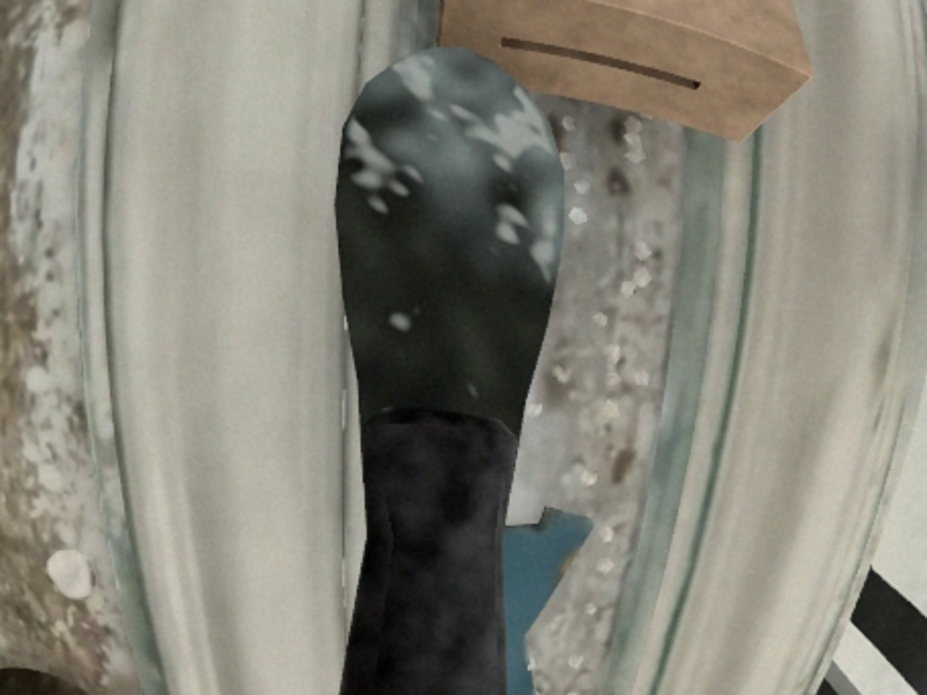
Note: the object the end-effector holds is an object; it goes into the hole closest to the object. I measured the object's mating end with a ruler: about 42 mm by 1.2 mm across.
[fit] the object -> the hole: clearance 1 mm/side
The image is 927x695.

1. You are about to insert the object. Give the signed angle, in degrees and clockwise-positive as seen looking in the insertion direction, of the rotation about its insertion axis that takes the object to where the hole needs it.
-11°
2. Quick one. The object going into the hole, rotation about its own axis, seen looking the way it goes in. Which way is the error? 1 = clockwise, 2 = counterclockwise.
1
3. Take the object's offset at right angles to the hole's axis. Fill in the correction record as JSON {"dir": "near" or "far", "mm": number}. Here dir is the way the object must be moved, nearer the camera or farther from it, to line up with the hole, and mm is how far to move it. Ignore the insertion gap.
{"dir": "far", "mm": 6.1}
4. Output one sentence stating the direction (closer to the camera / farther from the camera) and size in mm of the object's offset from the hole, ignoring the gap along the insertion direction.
The object is 6.1 mm closer to the camera.
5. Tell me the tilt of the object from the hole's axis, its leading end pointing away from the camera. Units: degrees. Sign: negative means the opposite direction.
+3
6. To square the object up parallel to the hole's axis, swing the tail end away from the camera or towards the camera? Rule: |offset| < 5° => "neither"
neither
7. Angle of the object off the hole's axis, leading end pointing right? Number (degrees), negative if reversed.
0
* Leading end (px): (463, 48)
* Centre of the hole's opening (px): (604, 60)
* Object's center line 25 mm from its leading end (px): (458, 134)
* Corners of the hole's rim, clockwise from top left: (501, 37), (701, 83), (695, 90), (499, 46)
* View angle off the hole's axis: 47°
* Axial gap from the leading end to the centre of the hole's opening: 3.4 mm
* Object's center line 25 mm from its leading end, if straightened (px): (458, 138)
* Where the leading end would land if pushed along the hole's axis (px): (463, 37)
